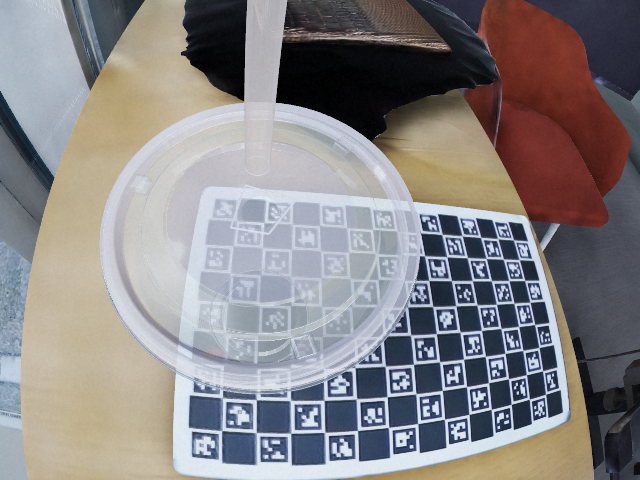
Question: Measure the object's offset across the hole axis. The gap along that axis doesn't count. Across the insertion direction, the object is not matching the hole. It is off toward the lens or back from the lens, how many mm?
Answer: Toward the lens, 3.5 mm.

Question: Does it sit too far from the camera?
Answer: No.

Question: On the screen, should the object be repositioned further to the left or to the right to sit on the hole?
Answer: It should be repositioned further to the right.
